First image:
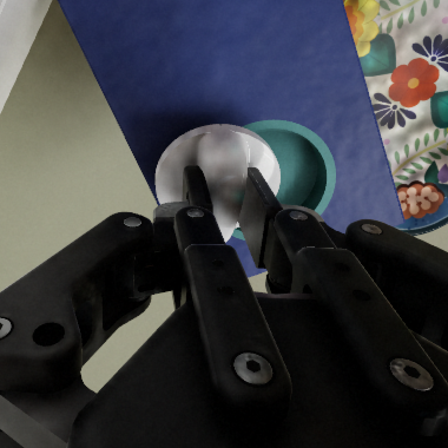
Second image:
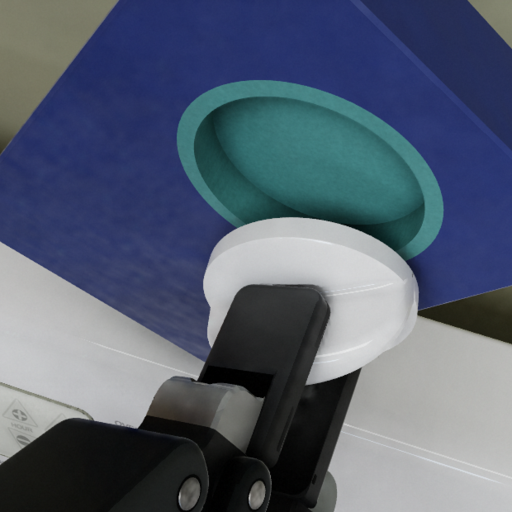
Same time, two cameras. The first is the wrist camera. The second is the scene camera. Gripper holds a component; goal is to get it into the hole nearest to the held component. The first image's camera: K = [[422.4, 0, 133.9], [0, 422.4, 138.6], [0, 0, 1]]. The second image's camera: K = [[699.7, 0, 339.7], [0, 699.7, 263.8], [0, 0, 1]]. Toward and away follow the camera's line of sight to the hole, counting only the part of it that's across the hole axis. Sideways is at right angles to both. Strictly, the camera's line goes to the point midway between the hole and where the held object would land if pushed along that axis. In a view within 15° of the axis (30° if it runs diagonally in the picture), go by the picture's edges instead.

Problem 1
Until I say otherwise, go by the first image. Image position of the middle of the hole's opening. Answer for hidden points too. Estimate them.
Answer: (267, 184)
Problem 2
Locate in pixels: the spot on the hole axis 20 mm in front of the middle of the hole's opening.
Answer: (280, 206)
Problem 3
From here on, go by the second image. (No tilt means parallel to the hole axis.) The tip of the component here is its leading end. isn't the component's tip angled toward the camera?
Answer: no
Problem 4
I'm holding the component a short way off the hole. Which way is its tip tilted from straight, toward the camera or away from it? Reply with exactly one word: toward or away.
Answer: away
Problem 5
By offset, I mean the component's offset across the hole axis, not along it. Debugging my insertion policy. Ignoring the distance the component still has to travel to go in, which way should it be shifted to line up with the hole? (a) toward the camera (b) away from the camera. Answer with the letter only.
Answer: a
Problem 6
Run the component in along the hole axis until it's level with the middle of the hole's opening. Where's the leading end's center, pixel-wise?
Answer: (324, 256)
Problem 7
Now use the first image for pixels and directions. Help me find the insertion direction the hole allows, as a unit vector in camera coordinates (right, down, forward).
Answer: [0.02, -0.33, 0.94]
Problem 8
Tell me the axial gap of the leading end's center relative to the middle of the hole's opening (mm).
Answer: 9
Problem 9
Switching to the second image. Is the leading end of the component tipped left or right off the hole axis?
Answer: left
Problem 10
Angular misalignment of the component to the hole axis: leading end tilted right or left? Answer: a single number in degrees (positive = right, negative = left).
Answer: -8
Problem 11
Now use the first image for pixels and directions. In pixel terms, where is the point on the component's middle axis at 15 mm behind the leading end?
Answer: (221, 199)
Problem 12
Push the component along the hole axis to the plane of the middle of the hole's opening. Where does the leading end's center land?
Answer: (212, 168)
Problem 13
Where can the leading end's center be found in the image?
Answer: (215, 177)
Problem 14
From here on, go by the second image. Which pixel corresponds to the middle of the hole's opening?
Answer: (306, 188)
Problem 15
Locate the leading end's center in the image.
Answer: (312, 287)
